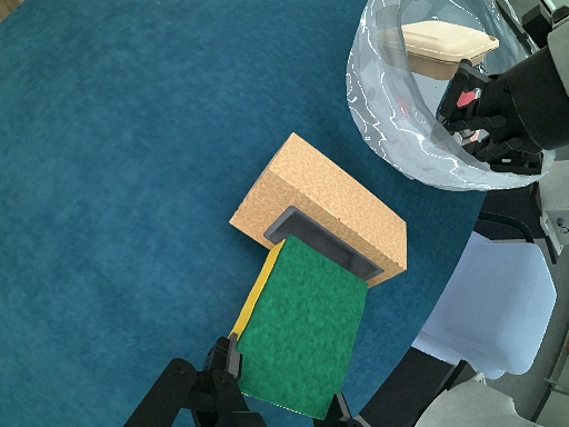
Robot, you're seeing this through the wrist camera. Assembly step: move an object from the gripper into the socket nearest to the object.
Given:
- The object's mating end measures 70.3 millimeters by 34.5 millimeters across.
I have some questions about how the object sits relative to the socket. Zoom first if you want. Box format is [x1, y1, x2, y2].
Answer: [210, 127, 510, 427]
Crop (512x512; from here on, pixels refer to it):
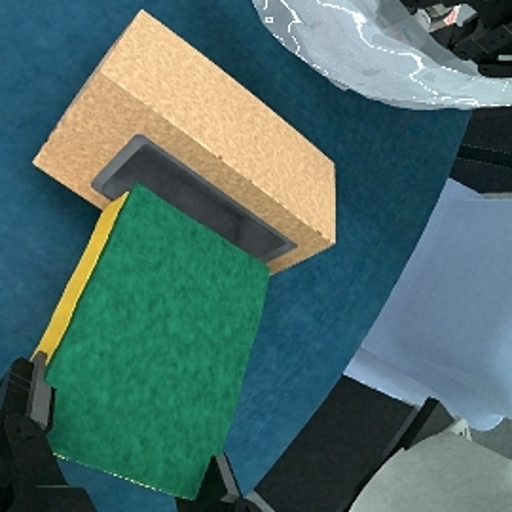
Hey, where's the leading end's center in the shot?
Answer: (186, 238)
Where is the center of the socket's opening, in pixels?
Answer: (193, 216)
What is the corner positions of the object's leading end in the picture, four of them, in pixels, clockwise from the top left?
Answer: (101, 209), (138, 178), (272, 265), (223, 284)
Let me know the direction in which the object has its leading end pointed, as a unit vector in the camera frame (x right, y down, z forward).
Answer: [0.35, -0.70, 0.62]
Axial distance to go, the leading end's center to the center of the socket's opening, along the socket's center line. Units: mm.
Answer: 2.7 mm
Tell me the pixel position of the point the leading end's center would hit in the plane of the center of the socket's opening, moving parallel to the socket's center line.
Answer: (187, 233)
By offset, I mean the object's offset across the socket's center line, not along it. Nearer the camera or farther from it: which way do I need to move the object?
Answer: Nearer the camera.
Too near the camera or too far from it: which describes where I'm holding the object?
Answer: Too far from it.
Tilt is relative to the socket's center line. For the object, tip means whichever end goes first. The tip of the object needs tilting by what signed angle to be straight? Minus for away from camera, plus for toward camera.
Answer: -6°
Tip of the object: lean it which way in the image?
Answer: Left
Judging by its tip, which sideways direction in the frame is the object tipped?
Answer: Right
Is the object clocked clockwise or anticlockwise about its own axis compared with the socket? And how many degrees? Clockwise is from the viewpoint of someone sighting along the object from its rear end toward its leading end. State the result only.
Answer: 1° anticlockwise
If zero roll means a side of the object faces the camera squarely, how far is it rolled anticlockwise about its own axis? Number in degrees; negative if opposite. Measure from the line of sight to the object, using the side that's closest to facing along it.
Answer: -25
